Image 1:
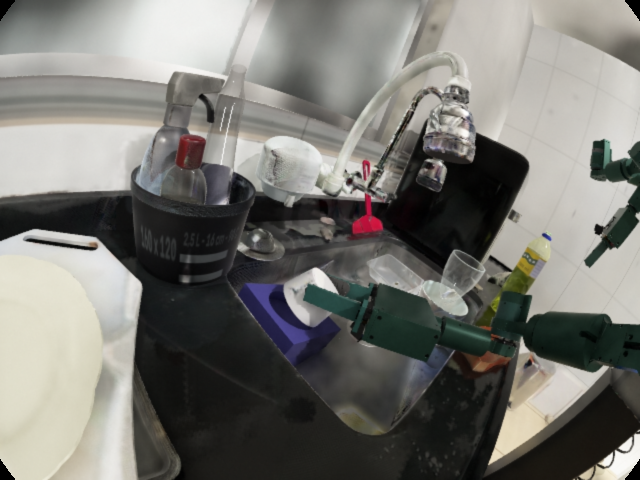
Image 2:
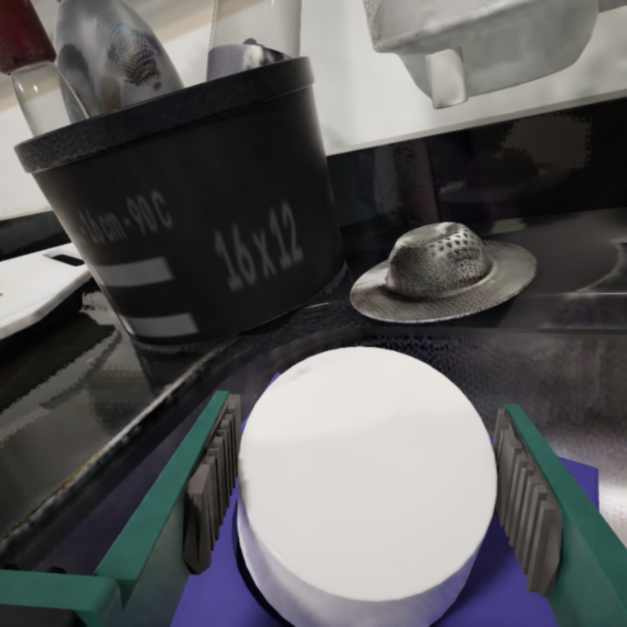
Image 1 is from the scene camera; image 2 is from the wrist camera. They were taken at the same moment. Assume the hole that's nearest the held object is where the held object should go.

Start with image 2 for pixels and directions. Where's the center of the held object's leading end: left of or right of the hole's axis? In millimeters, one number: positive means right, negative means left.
3.4

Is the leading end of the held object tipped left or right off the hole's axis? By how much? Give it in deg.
Left, 2°

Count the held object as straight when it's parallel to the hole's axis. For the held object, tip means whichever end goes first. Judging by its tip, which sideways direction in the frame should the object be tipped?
Right

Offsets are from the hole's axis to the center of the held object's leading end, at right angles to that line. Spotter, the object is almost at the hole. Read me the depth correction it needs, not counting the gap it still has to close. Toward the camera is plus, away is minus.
-4.8 mm

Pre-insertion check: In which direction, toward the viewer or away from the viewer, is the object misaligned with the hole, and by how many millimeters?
Toward the viewer, 4.8 mm

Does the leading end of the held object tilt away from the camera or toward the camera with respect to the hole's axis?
Away

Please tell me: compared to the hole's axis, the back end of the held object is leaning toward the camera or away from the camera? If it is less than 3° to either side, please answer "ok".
Toward
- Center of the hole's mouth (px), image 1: (292, 309)
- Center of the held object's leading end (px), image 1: (301, 304)
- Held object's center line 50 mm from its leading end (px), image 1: (327, 286)
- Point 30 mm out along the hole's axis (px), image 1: (303, 295)
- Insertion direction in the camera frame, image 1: [-0.59, 0.79, 0.19]
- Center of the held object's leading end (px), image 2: (356, 506)
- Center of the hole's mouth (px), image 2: (345, 517)
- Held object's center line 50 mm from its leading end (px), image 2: (366, 454)
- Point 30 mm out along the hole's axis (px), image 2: (348, 469)
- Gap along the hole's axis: 16.2 mm
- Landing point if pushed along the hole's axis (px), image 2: (354, 531)
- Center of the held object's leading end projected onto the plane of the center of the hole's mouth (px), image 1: (295, 311)
